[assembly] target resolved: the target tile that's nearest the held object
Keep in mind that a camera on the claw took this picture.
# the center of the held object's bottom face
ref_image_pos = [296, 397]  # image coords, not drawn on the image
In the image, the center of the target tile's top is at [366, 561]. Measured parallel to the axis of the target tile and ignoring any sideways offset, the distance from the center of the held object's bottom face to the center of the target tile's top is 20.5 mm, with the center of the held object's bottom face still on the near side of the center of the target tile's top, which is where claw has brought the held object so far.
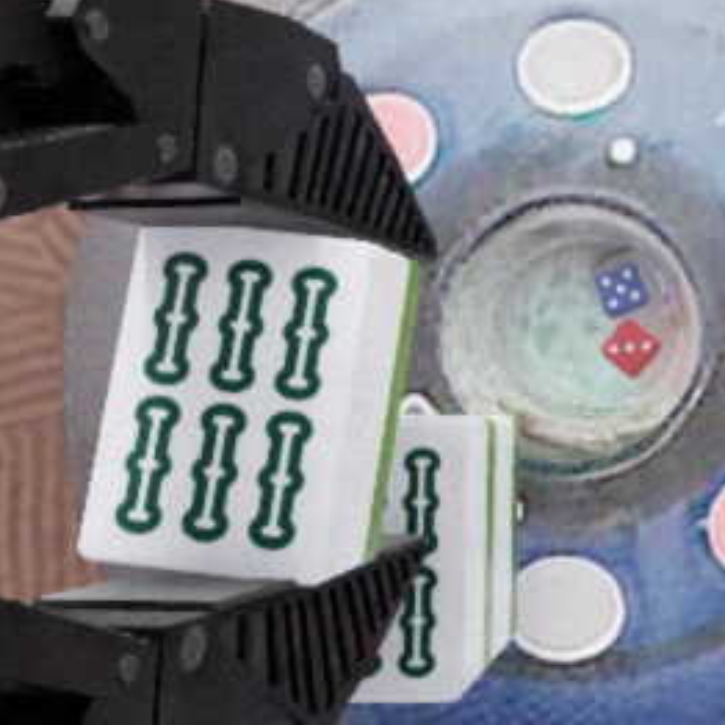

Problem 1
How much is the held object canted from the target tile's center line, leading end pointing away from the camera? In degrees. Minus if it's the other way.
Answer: 0

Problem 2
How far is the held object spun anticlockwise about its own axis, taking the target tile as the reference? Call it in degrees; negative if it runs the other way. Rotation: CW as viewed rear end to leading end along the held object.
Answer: -7

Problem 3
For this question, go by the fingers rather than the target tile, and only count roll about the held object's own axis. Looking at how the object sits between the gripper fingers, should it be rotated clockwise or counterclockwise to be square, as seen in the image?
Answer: Counterclockwise

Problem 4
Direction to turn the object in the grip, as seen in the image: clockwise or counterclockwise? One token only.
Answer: counterclockwise

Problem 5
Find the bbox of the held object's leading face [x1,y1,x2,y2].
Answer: [161, 238, 425, 563]

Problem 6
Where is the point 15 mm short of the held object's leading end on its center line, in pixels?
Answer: [257, 397]

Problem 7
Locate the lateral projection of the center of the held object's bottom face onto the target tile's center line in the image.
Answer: [323, 582]

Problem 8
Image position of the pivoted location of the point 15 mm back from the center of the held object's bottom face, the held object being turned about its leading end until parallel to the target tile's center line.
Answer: [256, 398]

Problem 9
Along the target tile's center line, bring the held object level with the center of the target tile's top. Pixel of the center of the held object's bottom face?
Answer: [340, 395]
